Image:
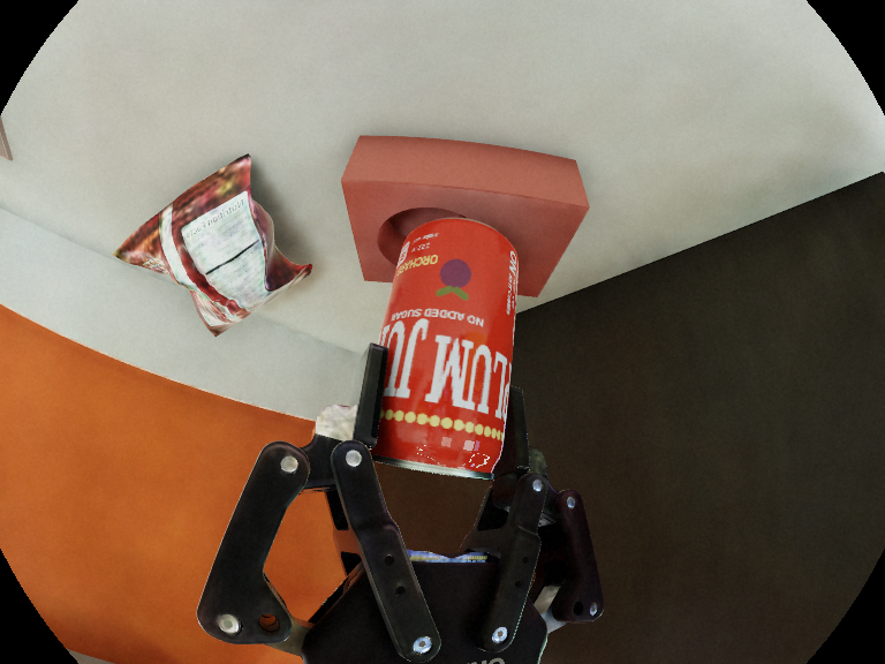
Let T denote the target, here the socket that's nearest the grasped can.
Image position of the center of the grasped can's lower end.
(461, 249)

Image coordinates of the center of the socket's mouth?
(431, 246)

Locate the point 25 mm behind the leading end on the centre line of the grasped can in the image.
(454, 292)

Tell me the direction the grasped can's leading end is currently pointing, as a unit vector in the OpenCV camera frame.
[0.15, -0.91, 0.39]

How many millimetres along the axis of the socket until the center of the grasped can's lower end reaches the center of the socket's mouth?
7.1 mm

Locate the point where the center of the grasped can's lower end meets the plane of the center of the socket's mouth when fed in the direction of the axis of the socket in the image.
(461, 238)

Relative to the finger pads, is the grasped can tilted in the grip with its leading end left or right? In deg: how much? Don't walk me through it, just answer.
0.4° left

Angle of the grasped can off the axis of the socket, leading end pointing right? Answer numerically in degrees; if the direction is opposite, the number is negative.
+4.6

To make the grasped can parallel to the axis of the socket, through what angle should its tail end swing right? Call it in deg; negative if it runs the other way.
+4.6

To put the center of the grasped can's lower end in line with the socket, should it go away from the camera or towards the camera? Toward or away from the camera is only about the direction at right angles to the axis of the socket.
Away

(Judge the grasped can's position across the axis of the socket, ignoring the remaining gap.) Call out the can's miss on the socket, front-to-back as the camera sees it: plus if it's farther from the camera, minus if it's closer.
-8.5 mm
